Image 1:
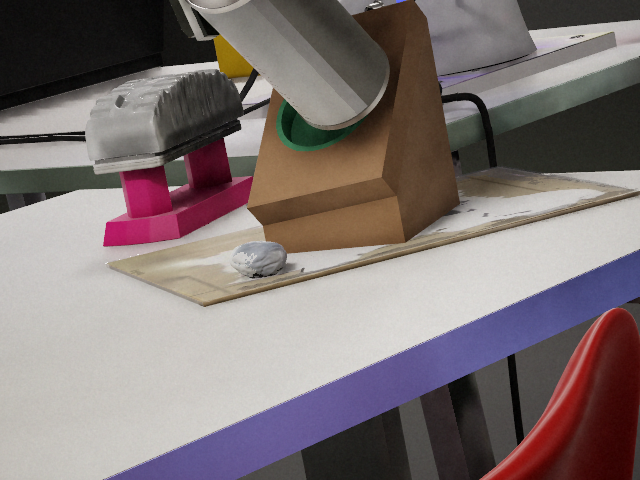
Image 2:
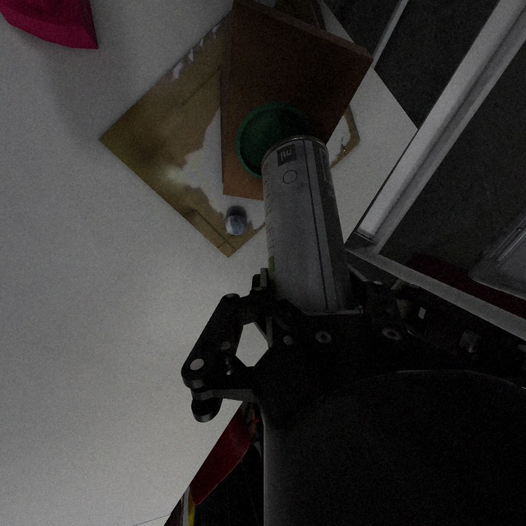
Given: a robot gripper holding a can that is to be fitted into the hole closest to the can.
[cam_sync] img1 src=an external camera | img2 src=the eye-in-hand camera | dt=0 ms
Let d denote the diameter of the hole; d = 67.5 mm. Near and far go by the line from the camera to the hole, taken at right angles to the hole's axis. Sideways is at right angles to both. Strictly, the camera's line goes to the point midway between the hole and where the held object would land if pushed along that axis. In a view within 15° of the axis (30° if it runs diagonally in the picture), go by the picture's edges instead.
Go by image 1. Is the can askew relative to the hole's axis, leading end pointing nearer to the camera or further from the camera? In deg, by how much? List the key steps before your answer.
Leading end at (342, 83)
50 mm back along its center line: (304, 43)
If it were straight, that would be at (301, 33)
The difference has a component of 8.4 px nearer to the camera
At about 0.99 px/mm, that's 8.4 / 0.99 = 8.5 mm
Its tail end leans asin(8.5 / 50) = 10° that way, so its leading end points further from the camera
Answer: 10° further
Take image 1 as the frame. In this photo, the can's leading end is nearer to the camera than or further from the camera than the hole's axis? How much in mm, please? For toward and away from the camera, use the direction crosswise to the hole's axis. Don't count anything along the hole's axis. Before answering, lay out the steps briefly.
Image 1: leading end at (342, 83), hole at (327, 103)
Image 2: leading end at (293, 166), hole at (273, 148)
Let g be the gap along the axis, d the offset away from image 1's camera, and s the offset to the right in image 1
s ≈ 15.3 mm
In image 1 it looks 4.0 mm out along the axis: 0.78 g + 0.62 d = 4.0
In image 2 it looks 18.0 mm out along the axis: 0.54 g - 0.82 d - 0.19 s = 18.0
Solving: g = 16.7 mm, d = -14.5 mm
Answer: 14.5 mm nearer
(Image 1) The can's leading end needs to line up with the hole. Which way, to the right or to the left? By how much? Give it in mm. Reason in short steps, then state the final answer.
Leading end at (342, 83), hole at (327, 103)
Gap along the axis ≈ 16.7 mm
Pushed straight in, it lands at (355, 99)
Its miss has a component of 24.2 px to the right
Scale that way ≈ 1.59 px/mm
Offset = 24.2 / 1.59 = 15.2 mm
Answer: 15.2 mm left
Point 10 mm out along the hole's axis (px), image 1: (319, 94)
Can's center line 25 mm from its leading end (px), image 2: (296, 187)
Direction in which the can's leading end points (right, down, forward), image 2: [-0.06, -0.97, 0.24]
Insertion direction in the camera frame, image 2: [-0.04, -0.91, 0.41]
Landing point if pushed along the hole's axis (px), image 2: (291, 155)
